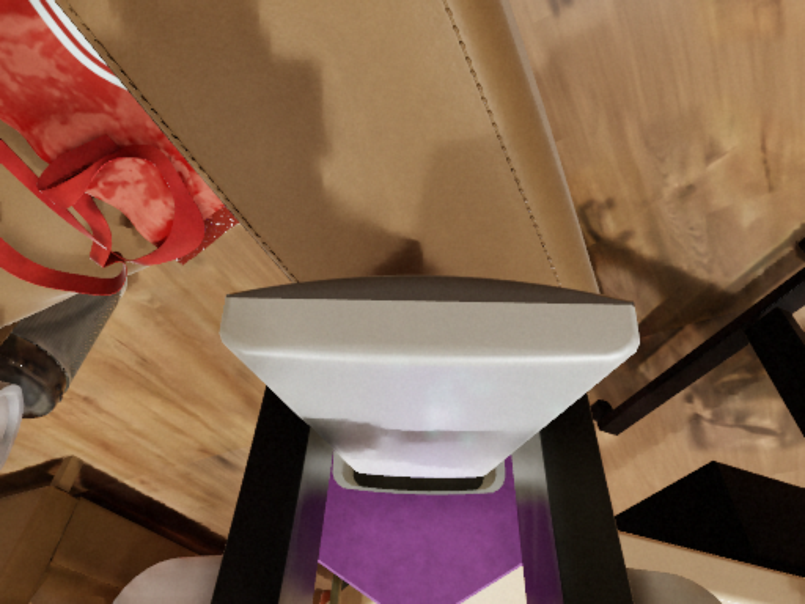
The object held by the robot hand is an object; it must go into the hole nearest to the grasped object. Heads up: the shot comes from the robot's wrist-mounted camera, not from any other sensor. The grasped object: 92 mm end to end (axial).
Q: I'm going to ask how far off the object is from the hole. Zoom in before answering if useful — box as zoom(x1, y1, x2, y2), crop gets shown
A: zoom(280, 240, 620, 580)
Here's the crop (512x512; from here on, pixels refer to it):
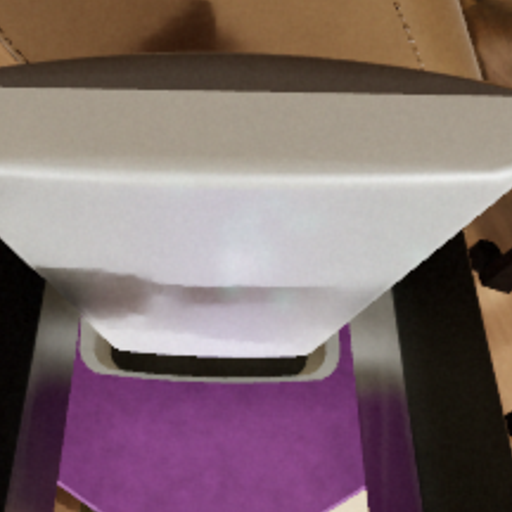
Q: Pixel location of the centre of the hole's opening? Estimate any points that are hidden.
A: (209, 336)
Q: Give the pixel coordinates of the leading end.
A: (212, 331)
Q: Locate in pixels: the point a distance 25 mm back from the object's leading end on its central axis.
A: (213, 307)
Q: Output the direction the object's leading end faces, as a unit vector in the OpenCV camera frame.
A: [0.03, 0.39, 0.92]
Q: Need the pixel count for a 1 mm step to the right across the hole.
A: 6.2
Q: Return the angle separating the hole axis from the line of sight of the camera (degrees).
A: 3
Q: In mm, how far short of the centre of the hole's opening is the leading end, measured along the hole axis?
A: Can't tell exactly from nearly end-on: about 0 to 13 mm. A look from the side would settle it.
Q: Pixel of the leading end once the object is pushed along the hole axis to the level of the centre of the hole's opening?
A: (212, 333)
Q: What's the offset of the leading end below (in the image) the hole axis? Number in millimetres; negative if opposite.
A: -0.4
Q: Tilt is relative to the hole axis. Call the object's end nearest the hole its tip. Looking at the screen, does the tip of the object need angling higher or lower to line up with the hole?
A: Higher
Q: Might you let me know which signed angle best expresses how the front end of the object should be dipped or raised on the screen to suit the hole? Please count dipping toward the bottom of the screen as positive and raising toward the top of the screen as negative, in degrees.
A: -3°
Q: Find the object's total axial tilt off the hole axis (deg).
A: 3
